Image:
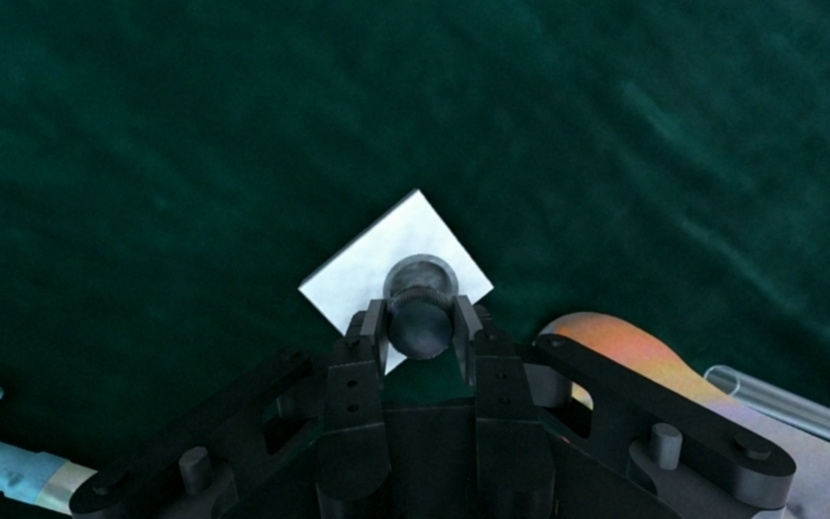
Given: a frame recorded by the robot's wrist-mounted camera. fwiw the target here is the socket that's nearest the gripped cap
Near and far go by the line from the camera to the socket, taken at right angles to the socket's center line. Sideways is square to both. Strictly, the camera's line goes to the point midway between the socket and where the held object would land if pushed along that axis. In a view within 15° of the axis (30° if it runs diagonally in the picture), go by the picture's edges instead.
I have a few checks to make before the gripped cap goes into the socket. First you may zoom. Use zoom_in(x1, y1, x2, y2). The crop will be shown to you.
zoom_in(320, 210, 470, 360)
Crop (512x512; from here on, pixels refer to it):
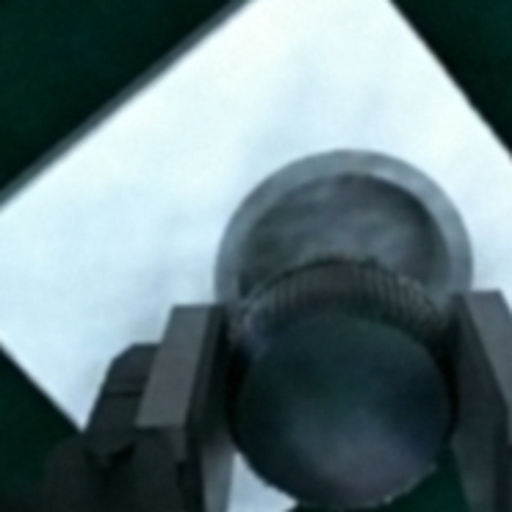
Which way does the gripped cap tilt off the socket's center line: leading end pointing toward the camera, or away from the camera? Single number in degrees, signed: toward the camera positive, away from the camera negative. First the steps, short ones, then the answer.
Leading end at (338, 352)
10 mm back along its center line: (341, 388)
If it were straight, that would be at (350, 380)
The difference has a component of 3.0 px away from the camera
At about 7.19 px/mm, that's 3.0 / 7.19 = 0.4 mm
Its rear end leans asin(0.4 / 10) = 2° that way, so its leading end points toward the camera
Answer: 2
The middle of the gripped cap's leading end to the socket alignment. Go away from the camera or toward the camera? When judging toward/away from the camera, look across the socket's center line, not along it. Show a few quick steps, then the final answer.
Leading end at (338, 352), socket at (345, 277)
Gap along the axis ≈ 9.8 mm
Pushed straight in, it lands at (327, 327)
Its miss has a component of 37.4 px away from the camera
Scale that way ≈ 6.54 px/mm
Offset = 37.4 / 6.54 = 5.7 mm
Answer: Toward
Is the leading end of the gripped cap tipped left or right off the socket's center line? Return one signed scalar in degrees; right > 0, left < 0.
8
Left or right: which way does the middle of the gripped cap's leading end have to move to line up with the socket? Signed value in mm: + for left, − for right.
-5.3
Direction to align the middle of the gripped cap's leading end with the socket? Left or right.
Right
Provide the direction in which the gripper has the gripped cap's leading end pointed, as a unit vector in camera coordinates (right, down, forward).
[-0.02, -0.32, 0.95]
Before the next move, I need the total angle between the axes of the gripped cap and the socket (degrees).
9°
